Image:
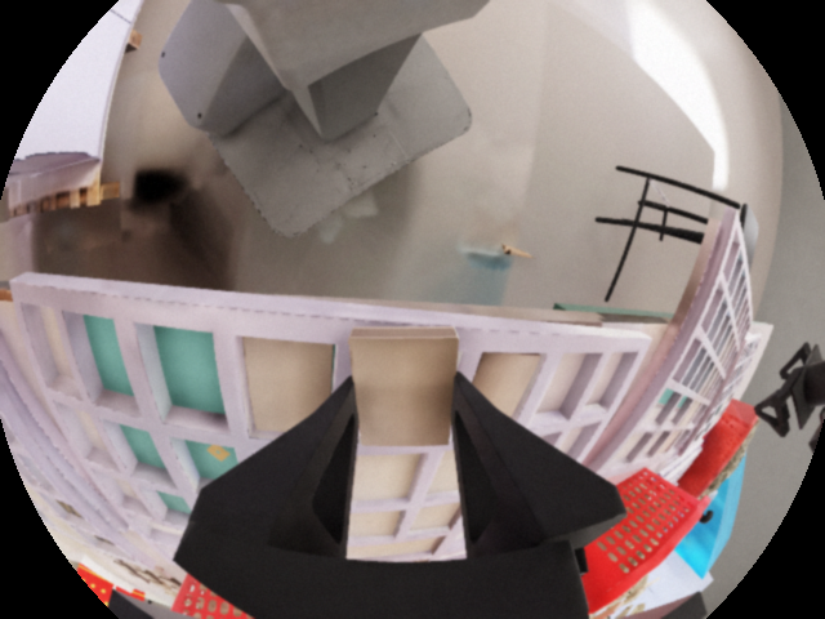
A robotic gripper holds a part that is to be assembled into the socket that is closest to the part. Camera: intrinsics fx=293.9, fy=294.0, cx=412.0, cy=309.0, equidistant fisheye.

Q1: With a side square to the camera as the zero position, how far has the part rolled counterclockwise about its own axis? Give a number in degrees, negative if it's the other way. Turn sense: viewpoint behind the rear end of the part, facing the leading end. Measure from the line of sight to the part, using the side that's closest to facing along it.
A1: 1
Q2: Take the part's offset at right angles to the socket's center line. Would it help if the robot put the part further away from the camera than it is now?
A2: Yes
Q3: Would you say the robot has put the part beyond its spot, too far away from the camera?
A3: No
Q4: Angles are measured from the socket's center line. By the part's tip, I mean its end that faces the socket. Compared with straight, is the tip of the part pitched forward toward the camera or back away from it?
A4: The tip is pitched back away from the camera.
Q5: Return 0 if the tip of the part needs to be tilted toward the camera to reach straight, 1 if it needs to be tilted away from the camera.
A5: 0
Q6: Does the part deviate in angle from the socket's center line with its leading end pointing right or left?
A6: Right
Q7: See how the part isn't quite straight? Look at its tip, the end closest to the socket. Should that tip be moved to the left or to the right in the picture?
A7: Left
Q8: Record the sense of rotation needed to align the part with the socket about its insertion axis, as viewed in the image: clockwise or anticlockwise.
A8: clockwise
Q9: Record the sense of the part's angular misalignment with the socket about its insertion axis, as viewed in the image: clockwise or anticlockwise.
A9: anticlockwise
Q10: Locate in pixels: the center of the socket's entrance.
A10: (407, 402)
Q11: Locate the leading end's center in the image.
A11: (404, 385)
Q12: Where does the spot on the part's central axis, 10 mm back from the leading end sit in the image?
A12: (404, 400)
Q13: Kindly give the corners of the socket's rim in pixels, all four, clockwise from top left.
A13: (371, 346), (464, 351), (433, 441), (357, 444)
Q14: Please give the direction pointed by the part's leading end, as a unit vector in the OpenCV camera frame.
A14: [-0.02, -0.36, 0.93]
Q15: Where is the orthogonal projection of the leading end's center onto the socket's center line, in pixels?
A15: (411, 412)
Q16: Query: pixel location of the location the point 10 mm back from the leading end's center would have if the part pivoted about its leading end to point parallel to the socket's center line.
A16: (410, 401)
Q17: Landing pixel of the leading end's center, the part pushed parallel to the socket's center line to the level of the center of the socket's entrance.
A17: (400, 375)
